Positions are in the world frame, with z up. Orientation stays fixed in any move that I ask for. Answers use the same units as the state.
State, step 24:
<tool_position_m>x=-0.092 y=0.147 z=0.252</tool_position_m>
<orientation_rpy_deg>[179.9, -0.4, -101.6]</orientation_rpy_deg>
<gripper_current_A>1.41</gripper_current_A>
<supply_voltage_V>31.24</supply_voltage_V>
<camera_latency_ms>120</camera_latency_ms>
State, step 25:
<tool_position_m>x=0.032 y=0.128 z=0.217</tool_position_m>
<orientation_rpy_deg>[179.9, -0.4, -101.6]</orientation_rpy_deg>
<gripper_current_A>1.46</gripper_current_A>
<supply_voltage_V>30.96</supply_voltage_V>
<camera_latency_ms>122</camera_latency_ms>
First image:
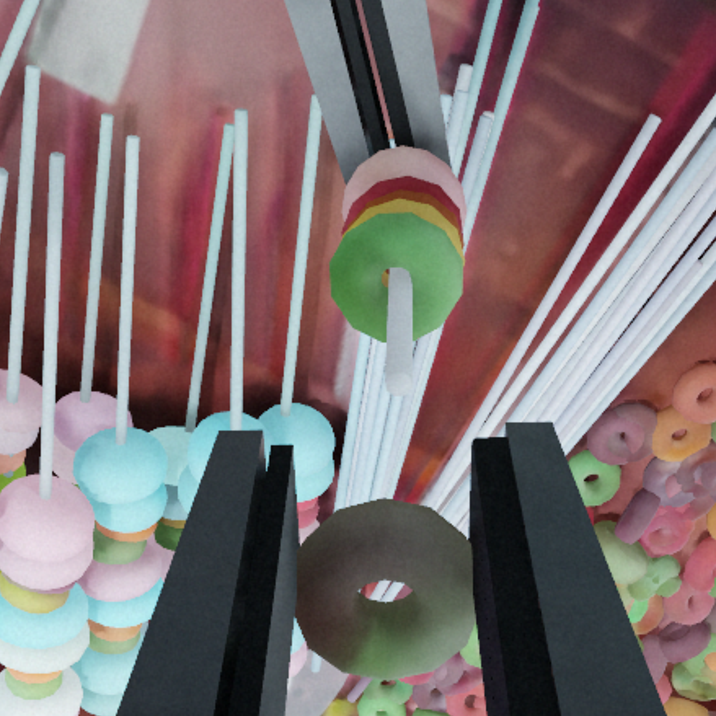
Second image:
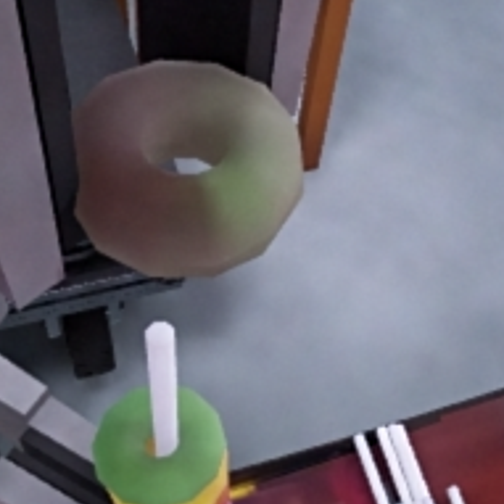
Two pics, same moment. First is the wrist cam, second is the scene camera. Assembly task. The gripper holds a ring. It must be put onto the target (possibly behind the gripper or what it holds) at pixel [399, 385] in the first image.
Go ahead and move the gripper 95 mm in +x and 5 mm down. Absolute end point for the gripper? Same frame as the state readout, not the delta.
x=0.127 y=0.128 z=0.212
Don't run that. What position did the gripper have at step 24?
x=-0.092 y=0.147 z=0.252
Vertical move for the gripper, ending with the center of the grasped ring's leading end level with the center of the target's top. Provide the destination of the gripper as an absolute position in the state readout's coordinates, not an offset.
x=0.032 y=0.128 z=0.188
